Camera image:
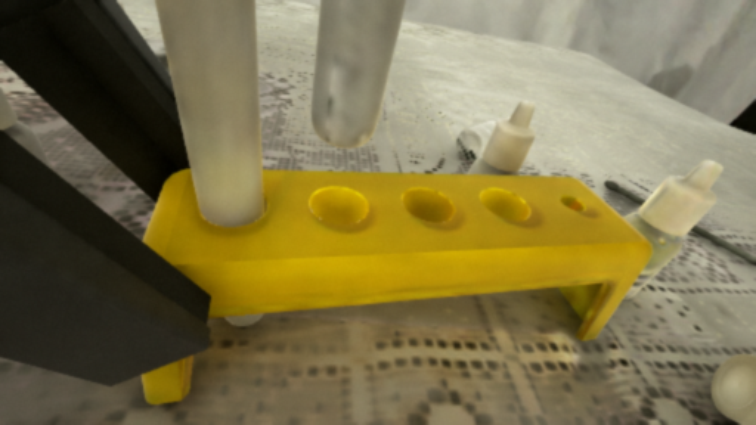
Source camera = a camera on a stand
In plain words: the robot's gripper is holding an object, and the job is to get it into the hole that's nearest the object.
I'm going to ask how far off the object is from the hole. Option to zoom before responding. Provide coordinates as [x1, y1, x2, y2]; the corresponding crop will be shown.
[180, 0, 530, 350]
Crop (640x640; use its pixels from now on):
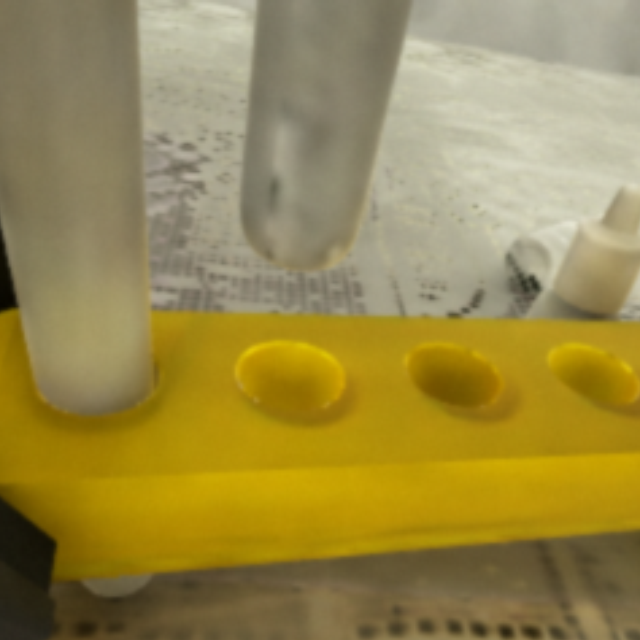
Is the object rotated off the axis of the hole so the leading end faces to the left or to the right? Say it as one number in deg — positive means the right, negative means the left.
-2
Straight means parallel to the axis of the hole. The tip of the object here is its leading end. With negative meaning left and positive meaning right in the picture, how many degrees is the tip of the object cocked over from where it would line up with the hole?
-2°
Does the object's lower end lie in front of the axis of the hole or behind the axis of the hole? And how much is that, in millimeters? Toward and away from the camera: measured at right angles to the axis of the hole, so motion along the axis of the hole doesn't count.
1 mm behind
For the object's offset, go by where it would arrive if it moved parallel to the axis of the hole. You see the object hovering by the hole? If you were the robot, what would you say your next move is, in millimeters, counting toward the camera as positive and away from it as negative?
+1 mm
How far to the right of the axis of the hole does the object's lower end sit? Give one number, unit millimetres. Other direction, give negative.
-2
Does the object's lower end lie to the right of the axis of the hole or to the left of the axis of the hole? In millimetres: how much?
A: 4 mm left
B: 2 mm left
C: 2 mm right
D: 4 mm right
B
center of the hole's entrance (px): x=291, y=373
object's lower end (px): x=294, y=252
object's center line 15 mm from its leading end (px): x=312, y=141
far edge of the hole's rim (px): x=294, y=343
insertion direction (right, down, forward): [-0.18, 0.76, 0.62]
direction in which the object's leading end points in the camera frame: [-0.21, 0.76, 0.61]
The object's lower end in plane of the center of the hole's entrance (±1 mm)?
no
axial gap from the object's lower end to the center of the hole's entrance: 20 mm
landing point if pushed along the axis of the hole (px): x=280, y=367
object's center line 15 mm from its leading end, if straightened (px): x=308, y=140
